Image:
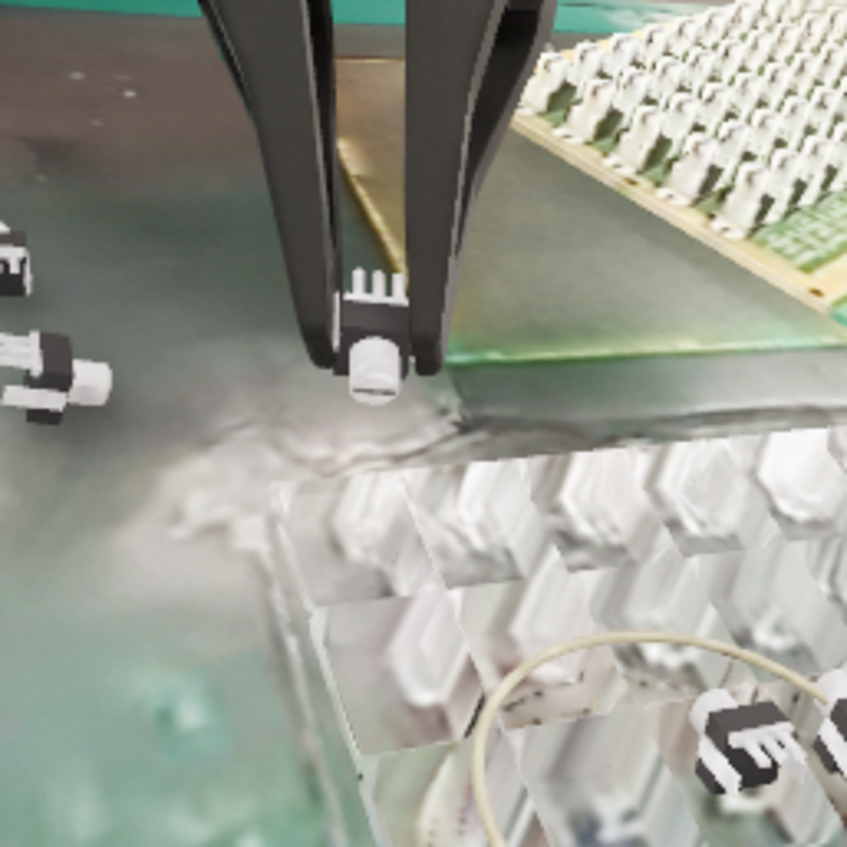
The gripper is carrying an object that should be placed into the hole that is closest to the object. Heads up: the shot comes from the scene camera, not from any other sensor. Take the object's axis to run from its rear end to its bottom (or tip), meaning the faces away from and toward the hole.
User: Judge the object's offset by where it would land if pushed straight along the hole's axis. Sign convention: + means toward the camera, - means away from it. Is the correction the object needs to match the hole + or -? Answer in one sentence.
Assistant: The correction is +.

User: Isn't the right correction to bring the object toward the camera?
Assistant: Yes

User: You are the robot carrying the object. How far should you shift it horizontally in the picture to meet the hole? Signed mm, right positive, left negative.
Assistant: +2.9 mm

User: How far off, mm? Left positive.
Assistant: 2.9 mm

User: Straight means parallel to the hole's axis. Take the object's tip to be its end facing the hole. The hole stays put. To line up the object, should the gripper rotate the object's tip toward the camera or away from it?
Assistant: Rotate the tip 13° toward the camera.

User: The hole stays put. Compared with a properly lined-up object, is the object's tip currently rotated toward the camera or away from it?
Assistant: The tip is rotated 13° away from the camera.

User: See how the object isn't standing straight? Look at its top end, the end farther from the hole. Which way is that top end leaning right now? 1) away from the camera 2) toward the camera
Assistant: 2
